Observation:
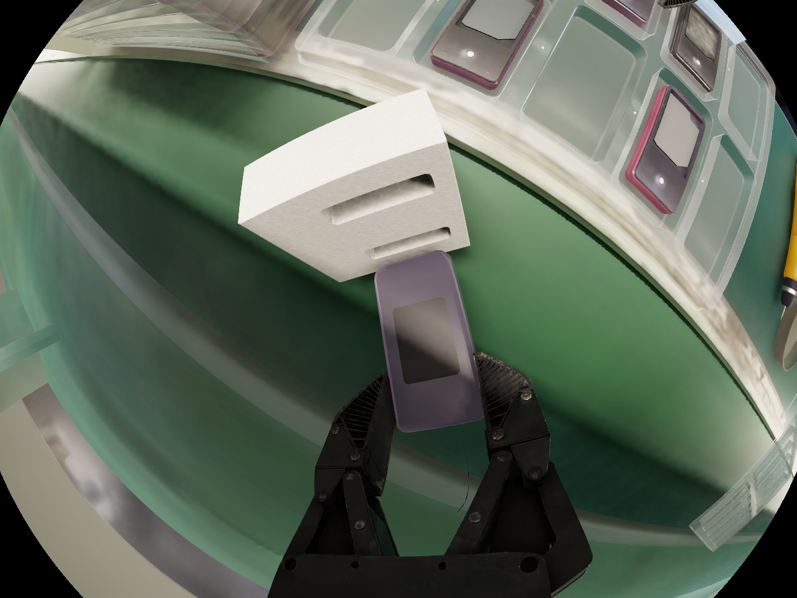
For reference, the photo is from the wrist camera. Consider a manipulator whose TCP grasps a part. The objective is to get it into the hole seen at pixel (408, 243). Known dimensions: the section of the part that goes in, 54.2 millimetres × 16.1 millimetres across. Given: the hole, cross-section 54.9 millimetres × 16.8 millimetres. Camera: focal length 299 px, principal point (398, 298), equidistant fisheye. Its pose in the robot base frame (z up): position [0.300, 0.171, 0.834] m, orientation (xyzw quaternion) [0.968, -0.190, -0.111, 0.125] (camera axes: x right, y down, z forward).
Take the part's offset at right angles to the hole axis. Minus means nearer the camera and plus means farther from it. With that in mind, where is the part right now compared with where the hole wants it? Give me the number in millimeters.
+20 mm
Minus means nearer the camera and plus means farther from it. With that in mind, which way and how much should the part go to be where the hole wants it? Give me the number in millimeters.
-20 mm
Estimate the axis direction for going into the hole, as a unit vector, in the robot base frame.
[0.09, 0.86, -0.50]
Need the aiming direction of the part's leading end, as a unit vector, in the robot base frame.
[0.08, 0.83, -0.56]
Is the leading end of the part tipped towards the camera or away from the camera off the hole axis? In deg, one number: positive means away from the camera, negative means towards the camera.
3.9
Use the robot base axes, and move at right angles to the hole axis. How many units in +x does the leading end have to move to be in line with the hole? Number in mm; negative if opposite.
5
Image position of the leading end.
(411, 261)
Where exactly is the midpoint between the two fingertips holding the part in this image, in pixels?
(434, 375)
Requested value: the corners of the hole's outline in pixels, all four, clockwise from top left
(362, 251), (448, 225), (452, 237), (372, 260)
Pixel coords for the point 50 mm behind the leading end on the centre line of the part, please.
(425, 331)
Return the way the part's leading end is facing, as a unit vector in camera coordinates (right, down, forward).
[-0.16, -0.93, 0.34]
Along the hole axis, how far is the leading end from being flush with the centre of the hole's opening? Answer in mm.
3 mm
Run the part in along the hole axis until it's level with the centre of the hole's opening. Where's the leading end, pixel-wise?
(410, 256)
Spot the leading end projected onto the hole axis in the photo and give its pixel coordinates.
(409, 248)
